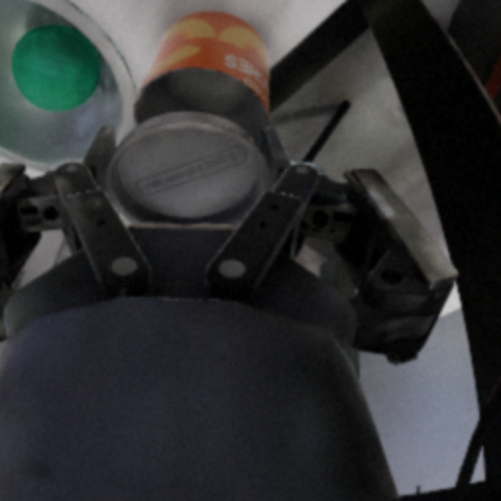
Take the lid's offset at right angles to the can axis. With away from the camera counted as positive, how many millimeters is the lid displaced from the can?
-3 mm

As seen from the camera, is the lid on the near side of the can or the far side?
near

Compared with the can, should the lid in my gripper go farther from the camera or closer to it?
It should go farther from the camera.

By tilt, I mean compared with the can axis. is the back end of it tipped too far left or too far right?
right

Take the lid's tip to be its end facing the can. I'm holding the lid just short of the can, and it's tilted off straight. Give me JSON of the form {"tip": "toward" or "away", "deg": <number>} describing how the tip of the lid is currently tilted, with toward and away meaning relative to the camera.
{"tip": "away", "deg": 5}
